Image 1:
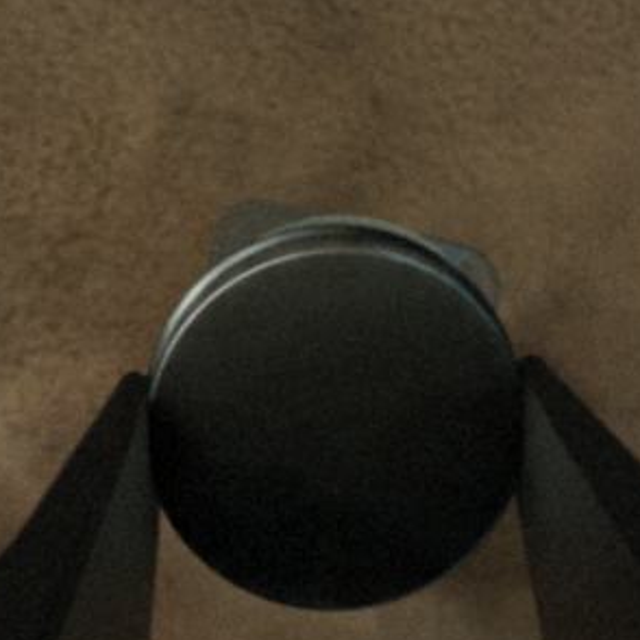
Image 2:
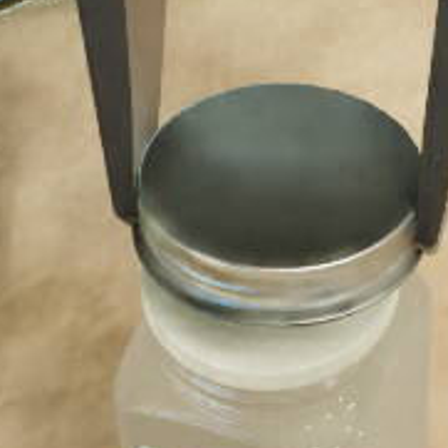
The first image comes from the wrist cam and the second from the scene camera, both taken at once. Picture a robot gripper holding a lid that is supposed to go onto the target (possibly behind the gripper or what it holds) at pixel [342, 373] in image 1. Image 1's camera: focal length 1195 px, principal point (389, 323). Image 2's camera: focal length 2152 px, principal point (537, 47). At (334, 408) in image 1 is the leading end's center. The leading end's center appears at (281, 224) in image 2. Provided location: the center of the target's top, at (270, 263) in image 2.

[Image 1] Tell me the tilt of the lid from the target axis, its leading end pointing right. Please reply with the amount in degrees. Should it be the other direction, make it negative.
0

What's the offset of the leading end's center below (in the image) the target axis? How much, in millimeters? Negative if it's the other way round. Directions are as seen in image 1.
+3.9

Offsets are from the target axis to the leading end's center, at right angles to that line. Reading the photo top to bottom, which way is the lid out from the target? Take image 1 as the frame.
Toward the bottom

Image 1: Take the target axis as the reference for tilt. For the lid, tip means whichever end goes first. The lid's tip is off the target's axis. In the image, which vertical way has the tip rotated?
Up

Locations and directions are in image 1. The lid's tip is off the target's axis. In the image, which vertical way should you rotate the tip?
Down
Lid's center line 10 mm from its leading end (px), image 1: (338, 434)
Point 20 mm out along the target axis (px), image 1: (350, 383)
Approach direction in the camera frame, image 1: [-0.08, -0.01, 1.00]
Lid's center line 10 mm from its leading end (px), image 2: (282, 173)
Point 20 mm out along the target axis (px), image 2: (266, 181)
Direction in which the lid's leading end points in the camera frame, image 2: [-0.08, 0.79, 0.61]
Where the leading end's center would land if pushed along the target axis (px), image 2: (282, 243)
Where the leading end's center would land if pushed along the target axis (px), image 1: (333, 405)

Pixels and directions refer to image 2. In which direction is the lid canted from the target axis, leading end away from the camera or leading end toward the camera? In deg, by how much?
11° toward

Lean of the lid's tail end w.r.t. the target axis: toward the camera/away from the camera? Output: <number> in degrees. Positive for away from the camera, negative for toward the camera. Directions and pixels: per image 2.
+11
